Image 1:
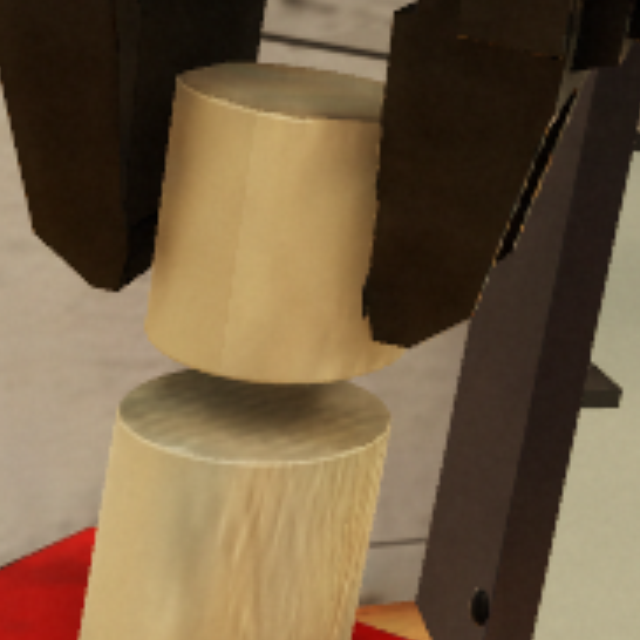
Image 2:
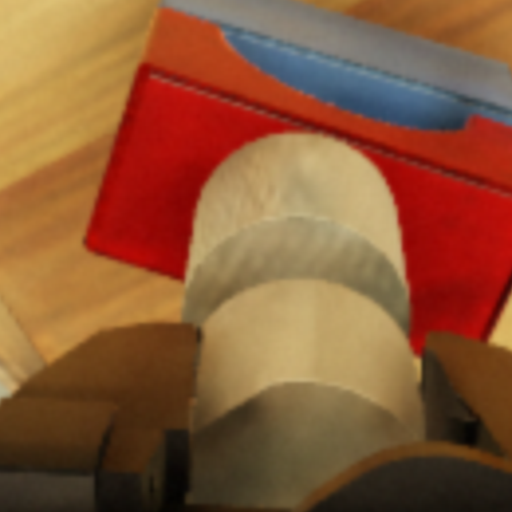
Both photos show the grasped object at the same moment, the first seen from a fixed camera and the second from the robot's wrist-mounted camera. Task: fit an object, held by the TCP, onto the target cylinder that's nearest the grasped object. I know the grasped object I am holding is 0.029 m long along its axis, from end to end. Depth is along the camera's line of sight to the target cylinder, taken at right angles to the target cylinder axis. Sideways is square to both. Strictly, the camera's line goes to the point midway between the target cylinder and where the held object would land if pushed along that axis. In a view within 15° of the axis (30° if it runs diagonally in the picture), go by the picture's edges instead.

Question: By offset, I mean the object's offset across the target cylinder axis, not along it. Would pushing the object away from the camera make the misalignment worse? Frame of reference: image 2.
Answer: Yes

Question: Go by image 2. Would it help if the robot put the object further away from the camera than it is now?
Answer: No

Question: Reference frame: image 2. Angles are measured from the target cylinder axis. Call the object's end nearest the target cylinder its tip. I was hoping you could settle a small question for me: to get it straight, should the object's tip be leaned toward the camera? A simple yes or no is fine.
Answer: Yes

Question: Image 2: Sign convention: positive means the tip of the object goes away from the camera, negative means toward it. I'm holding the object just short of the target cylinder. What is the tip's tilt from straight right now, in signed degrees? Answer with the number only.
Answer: 5

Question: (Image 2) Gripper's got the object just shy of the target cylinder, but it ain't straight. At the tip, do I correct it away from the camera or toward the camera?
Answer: Toward
